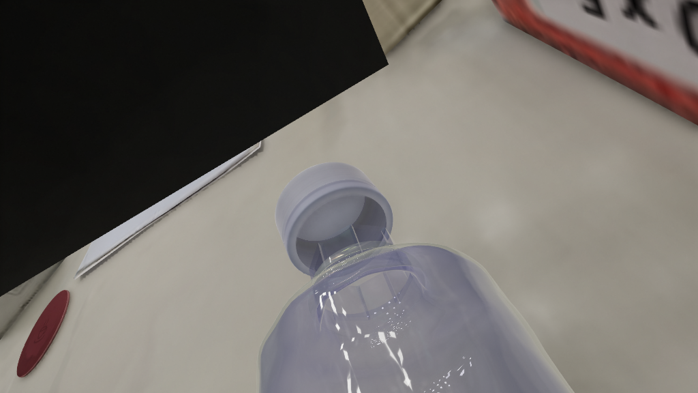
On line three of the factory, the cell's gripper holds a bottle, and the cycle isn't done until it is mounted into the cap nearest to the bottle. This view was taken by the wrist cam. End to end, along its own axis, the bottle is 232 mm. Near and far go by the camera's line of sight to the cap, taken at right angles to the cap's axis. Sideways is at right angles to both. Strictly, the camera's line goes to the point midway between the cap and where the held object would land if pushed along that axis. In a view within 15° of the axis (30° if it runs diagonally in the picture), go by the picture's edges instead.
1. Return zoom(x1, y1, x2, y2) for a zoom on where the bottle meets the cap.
zoom(250, 80, 510, 340)
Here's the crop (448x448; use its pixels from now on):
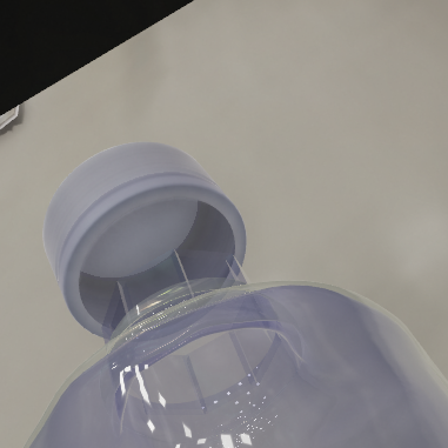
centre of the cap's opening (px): (159, 268)
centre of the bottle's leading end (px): (180, 308)
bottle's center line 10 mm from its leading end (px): (196, 355)
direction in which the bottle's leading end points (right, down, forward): [-0.24, -0.58, 0.78]
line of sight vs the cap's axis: 44°
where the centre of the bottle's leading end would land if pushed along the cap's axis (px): (173, 296)
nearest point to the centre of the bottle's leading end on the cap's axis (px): (166, 279)
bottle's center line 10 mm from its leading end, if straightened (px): (206, 351)

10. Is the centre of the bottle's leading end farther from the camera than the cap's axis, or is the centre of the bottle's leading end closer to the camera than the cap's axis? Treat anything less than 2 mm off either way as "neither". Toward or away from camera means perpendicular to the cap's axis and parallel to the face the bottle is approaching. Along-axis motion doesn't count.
farther

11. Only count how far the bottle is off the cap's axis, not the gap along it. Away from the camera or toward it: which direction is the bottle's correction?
Toward the camera.
